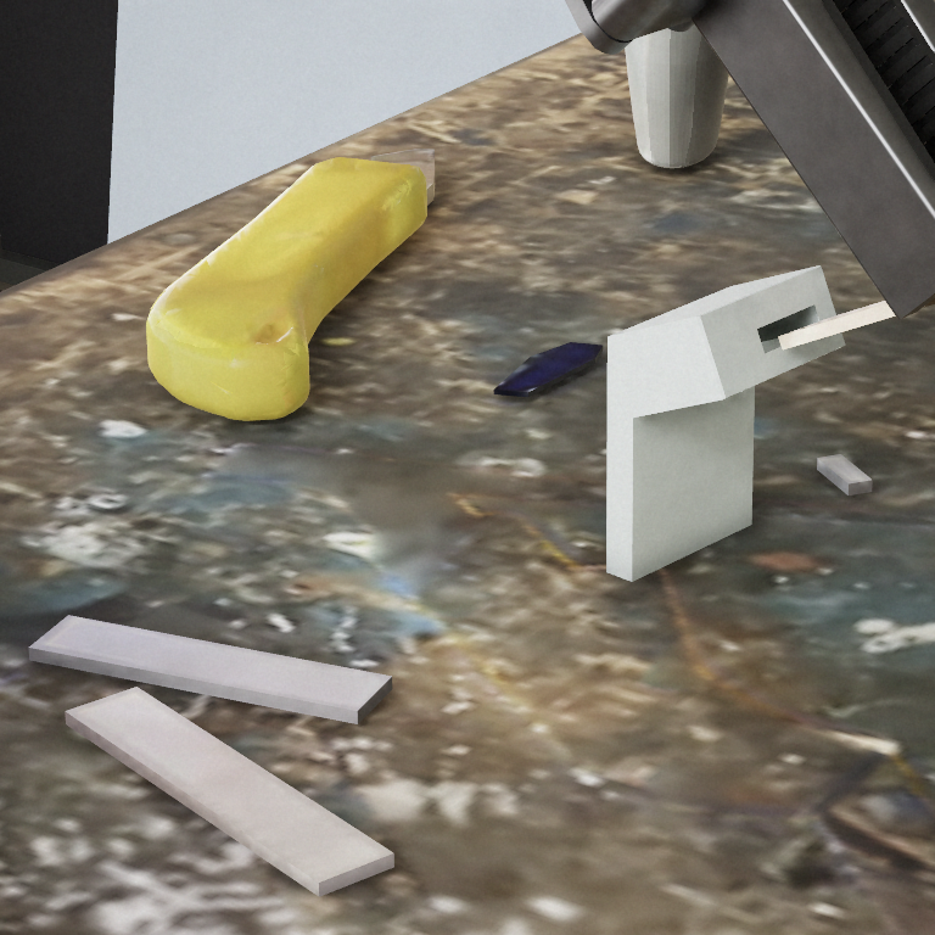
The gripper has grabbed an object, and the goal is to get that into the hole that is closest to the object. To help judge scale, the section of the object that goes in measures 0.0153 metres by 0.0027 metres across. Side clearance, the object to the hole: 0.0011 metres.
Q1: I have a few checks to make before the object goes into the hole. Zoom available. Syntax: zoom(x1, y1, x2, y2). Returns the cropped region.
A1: zoom(695, 210, 935, 450)
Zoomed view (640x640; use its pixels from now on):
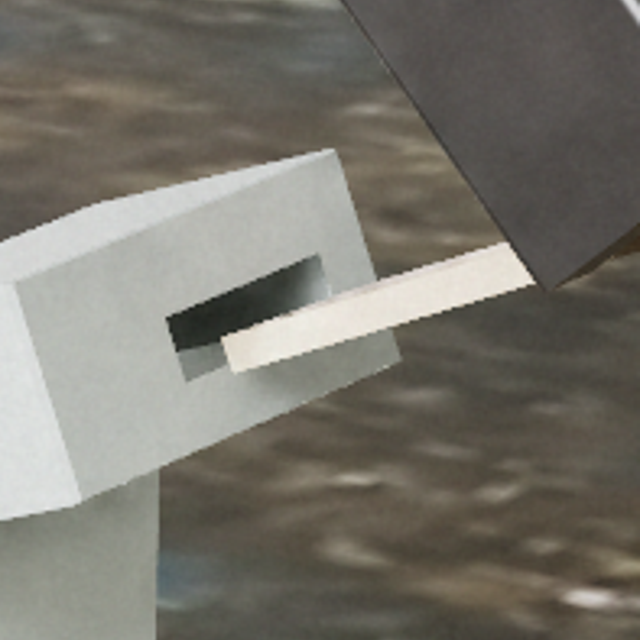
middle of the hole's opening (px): [252, 317]
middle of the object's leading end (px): [293, 330]
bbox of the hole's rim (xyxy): [165, 252, 338, 382]
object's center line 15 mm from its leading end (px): [444, 285]
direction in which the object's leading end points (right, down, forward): [-0.64, 0.19, 0.74]
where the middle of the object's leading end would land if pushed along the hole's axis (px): [276, 334]
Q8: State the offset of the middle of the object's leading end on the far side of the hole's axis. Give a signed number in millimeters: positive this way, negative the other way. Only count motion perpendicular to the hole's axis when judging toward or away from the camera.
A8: 2.1
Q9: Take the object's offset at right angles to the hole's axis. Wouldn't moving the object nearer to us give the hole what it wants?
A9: Yes
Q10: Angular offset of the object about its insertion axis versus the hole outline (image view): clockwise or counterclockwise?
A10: clockwise
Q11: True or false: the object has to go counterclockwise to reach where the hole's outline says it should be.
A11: True.
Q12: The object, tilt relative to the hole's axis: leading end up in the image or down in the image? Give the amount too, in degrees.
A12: 4° down
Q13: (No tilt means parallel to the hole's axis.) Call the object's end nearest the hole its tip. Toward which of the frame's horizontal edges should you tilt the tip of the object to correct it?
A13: Toward the top edge
